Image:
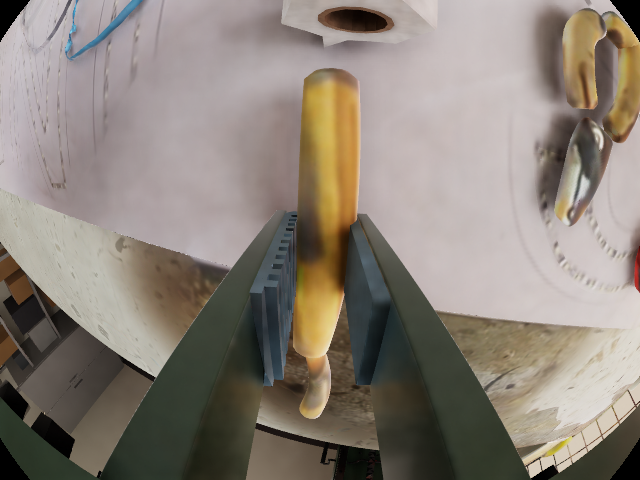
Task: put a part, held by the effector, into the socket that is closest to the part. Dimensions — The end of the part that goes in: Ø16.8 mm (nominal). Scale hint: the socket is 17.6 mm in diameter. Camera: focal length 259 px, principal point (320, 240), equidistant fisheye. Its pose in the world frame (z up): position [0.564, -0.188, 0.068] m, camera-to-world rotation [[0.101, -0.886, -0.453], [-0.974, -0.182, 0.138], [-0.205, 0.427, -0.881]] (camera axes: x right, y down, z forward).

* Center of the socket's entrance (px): (355, 21)
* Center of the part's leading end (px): (333, 73)
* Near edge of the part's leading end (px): (332, 65)
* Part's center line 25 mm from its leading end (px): (326, 155)
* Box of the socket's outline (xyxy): [324, 9, 387, 31]
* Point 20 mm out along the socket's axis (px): (350, 85)
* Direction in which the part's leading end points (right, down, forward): [0.07, -0.94, -0.34]
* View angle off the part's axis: 72.8 degrees
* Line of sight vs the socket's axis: 67.8 degrees
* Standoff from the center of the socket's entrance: 16 mm
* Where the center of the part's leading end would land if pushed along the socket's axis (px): (336, 23)
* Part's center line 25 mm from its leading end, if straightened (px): (326, 154)
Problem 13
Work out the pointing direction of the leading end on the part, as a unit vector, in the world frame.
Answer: [0.99, 0.06, -0.12]
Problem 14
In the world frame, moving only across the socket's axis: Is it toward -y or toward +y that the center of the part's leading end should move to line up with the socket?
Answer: -y
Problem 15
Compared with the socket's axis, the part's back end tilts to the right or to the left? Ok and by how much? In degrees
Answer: 0.4 degrees right
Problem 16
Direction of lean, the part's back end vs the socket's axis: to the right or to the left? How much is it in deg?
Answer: 0.4 degrees right
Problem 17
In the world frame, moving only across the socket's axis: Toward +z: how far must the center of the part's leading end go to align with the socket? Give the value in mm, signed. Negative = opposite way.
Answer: 3
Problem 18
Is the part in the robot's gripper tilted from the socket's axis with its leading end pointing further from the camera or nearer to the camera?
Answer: Further
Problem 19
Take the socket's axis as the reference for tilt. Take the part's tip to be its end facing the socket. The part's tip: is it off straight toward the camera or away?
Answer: Away, by 6.8°.
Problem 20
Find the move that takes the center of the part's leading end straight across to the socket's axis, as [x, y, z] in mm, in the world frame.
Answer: [0.2, -5.7, 2.7]
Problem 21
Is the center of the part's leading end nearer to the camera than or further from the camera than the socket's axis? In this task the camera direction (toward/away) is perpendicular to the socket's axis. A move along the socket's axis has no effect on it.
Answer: Further
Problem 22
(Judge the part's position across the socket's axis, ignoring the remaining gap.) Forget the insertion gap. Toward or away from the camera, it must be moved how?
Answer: Toward the camera
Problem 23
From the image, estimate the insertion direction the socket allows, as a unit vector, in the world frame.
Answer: [1.00, 0.03, 0.00]
